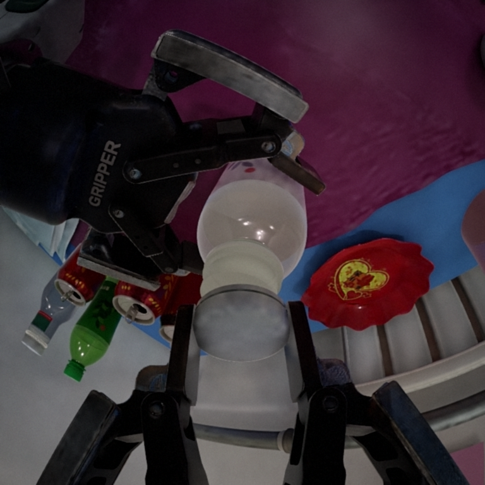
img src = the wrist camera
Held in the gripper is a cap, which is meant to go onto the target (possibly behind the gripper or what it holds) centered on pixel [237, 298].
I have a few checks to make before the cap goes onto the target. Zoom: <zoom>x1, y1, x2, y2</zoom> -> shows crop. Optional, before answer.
<zoom>160, 210, 330, 380</zoom>
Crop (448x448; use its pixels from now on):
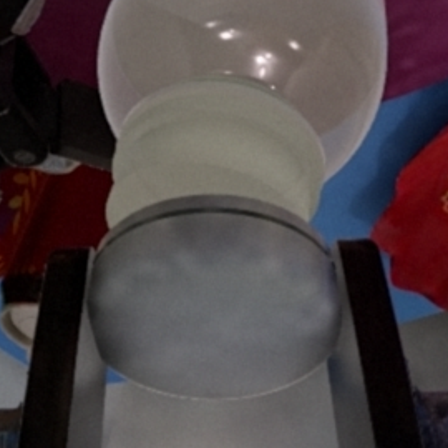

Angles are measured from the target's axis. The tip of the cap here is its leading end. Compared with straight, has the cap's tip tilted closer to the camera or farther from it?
Farther from the camera.

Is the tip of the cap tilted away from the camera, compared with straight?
Yes

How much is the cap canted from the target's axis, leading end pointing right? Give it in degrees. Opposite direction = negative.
-7

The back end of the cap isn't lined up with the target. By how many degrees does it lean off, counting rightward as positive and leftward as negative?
+7°
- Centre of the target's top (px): (204,232)
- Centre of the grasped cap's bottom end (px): (213,282)
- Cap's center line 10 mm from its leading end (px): (213,332)
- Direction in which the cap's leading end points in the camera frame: [0.01, -0.54, 0.84]
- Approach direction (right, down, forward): [0.15, -0.63, 0.76]
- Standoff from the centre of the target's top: 9.8 mm
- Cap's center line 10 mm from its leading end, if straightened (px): (203,336)
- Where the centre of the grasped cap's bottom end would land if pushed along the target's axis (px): (222,234)
